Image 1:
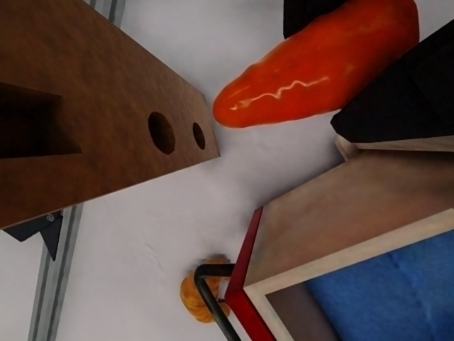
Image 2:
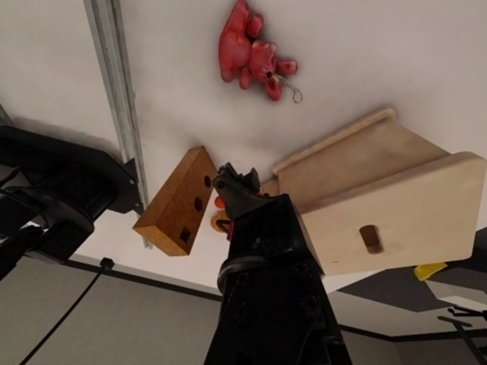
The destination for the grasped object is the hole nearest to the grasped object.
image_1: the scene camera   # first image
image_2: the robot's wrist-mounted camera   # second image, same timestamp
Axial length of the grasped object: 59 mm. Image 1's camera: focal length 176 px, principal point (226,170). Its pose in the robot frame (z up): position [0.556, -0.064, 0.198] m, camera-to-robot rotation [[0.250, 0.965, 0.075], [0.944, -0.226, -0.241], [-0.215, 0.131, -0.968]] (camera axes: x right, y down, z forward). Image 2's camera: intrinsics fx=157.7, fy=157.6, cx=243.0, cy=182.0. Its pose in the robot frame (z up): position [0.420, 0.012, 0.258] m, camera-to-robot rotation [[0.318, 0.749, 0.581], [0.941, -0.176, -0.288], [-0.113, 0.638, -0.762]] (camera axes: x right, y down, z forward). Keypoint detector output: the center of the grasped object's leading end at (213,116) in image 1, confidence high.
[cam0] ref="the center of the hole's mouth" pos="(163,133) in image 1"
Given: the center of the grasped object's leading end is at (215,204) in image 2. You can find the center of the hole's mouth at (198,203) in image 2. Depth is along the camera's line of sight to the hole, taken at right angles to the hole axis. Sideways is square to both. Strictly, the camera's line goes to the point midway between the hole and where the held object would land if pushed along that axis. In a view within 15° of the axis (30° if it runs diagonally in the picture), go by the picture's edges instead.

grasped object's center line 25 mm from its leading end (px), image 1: (278,88)
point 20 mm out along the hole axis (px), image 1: (205,119)

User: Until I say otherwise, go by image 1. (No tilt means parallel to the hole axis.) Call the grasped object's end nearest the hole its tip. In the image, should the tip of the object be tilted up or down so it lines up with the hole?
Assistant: up

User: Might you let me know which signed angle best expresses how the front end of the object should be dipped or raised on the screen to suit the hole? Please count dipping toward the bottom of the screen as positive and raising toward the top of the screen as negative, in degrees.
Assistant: -5°
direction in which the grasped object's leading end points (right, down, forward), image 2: [-0.91, 0.33, 0.27]
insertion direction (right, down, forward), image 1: [-0.94, 0.23, 0.24]
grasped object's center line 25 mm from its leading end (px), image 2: (233,197)
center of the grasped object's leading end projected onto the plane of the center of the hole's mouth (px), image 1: (158,134)

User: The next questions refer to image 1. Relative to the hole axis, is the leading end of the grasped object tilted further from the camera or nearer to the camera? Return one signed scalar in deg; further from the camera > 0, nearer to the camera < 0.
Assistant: -8

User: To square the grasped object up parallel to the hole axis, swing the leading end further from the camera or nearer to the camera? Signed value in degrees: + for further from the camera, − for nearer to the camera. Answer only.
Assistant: +8
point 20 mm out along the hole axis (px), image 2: (212,201)

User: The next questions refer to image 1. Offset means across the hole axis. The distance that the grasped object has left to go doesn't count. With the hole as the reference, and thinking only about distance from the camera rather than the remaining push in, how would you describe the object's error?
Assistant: Closer to the camera than the target

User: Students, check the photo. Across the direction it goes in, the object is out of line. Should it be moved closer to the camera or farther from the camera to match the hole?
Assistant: Farther
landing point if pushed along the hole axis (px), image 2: (197,206)
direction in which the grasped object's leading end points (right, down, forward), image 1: [-0.93, 0.35, 0.14]

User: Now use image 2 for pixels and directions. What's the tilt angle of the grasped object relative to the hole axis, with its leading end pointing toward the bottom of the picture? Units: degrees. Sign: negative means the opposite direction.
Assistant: +9

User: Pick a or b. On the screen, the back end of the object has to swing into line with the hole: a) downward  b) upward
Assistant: a

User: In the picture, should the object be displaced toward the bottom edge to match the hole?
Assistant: No

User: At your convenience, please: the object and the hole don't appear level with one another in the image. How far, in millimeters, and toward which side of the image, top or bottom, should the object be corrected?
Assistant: Toward the top, 3.4 mm
